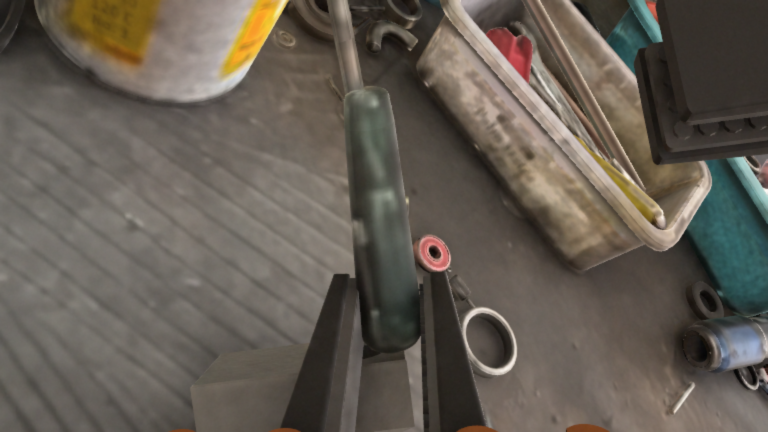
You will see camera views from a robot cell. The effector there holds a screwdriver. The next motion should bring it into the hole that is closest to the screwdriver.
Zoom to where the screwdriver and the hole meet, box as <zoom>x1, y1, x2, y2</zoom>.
<zoom>260, 120, 530, 390</zoom>
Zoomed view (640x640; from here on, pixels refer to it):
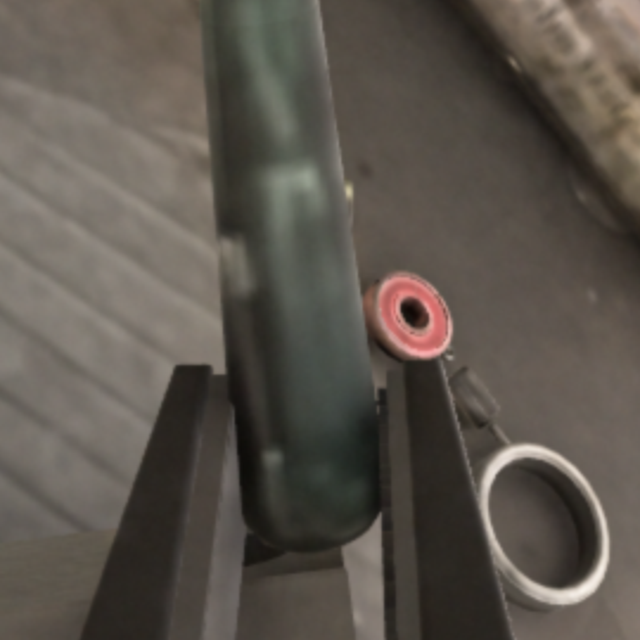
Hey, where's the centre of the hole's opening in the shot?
(202, 555)
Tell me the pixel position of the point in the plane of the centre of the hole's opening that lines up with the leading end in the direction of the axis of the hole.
(320, 557)
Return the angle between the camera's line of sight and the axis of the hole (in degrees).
75°
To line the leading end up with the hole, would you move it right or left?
left
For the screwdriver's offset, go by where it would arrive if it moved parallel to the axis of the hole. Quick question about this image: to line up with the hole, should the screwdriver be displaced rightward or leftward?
It should be displaced leftward.
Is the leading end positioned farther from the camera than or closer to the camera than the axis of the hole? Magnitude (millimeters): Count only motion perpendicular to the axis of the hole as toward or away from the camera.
closer, 8.1 mm
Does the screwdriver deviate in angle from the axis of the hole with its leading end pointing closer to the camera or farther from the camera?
farther
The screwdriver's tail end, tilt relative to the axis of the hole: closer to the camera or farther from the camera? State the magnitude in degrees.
closer, 20°
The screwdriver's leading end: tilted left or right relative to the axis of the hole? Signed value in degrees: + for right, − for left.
+1
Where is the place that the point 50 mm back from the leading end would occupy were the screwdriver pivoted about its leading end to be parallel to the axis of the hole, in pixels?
(266, 125)
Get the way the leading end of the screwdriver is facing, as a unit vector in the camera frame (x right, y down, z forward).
[0.12, 0.91, 0.40]
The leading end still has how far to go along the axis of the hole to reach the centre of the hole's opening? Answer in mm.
1.7 mm
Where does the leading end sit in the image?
(318, 543)
